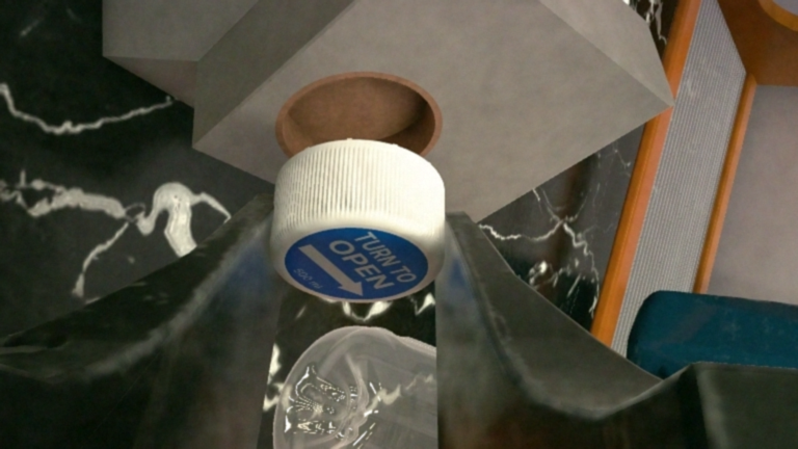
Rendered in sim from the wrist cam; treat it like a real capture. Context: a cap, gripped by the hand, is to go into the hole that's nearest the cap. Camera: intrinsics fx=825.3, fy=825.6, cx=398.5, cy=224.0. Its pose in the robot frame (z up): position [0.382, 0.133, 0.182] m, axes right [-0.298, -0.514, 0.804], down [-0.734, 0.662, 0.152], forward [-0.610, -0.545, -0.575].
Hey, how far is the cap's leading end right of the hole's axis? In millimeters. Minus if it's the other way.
-0.7
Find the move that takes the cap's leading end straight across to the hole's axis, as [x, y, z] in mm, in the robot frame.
[-8.8, -1.3, -3.2]
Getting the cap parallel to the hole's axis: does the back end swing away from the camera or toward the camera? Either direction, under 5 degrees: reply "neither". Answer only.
neither
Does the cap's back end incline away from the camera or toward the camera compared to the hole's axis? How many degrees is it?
0 degrees
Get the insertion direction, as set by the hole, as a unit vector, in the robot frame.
[0.31, -0.81, -0.51]
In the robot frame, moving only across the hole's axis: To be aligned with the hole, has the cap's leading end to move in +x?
No
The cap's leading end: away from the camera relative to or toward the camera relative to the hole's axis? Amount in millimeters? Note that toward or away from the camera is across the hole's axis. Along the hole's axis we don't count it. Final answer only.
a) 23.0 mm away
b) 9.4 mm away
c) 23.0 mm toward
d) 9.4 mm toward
d
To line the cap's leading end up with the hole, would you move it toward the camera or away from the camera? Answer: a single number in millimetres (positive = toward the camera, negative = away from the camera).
-9.4
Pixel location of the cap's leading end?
(360, 190)
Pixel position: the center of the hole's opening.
(359, 130)
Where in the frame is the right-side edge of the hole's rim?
(435, 125)
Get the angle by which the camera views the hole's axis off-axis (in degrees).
50 degrees
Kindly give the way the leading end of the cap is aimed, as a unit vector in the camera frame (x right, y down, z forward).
[0.02, -0.84, 0.54]
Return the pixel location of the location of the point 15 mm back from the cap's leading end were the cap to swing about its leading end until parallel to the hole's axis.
(365, 262)
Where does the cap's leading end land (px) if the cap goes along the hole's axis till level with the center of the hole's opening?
(353, 99)
